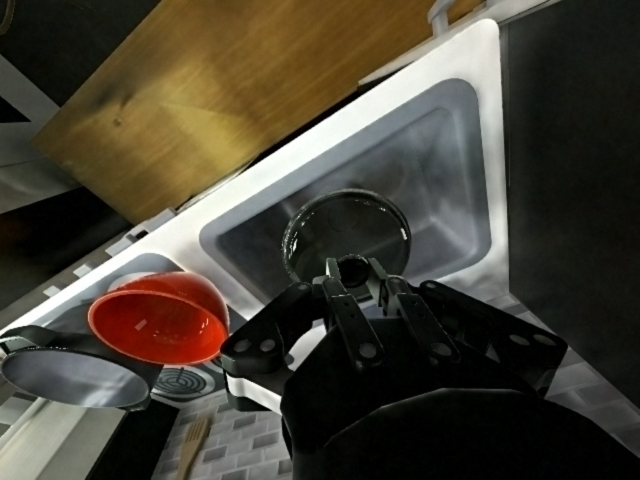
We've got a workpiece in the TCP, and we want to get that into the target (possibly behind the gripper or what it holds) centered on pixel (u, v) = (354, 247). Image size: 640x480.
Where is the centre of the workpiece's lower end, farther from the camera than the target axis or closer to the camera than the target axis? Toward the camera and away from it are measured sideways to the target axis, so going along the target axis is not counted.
Closer
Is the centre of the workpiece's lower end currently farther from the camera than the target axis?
No
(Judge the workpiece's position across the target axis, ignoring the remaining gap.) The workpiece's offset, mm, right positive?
-8.8 mm
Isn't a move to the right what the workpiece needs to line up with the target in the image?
Yes
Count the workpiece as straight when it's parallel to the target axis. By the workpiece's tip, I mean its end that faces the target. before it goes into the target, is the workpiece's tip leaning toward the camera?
no
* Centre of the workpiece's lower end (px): (346, 251)
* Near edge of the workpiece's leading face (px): (326, 191)
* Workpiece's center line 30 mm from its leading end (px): (351, 270)
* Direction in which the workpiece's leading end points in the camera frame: [-0.02, -0.44, 0.90]
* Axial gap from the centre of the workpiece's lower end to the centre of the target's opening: 11.4 mm
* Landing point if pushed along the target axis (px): (344, 245)
